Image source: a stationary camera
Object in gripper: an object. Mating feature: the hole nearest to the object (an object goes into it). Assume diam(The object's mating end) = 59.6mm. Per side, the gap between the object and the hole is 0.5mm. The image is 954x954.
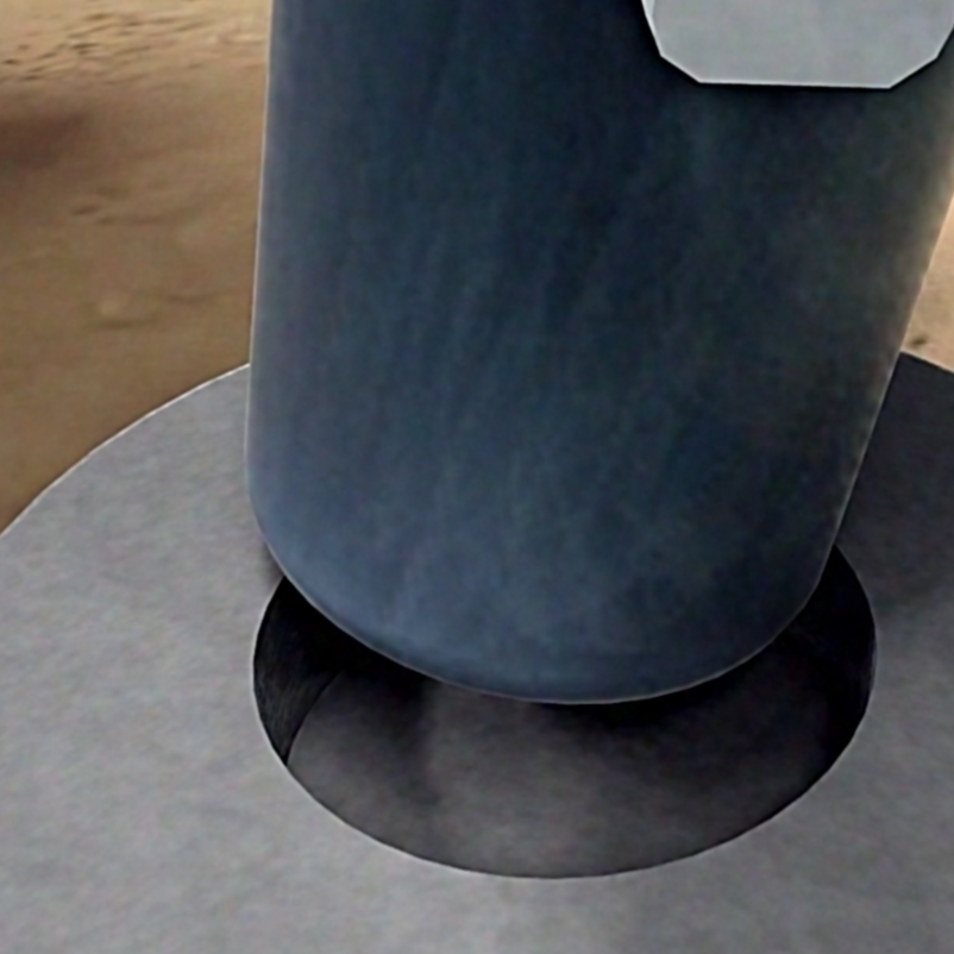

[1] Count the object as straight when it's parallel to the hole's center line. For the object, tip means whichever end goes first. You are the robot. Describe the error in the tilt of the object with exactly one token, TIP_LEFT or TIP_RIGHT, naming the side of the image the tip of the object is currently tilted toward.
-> TIP_LEFT
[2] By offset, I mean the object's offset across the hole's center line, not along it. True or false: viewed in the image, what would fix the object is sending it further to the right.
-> True
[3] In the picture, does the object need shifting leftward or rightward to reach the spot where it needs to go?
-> It needs shifting rightward.
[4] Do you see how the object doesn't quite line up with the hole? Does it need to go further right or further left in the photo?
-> It needs to go further right.
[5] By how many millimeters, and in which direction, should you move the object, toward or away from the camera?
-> 13.7 mm toward the camera
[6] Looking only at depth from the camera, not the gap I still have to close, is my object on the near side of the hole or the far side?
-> It's on the far side.
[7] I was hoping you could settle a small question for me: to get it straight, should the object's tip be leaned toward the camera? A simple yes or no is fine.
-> Yes
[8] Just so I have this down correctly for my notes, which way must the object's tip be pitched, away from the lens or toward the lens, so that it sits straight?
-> Toward
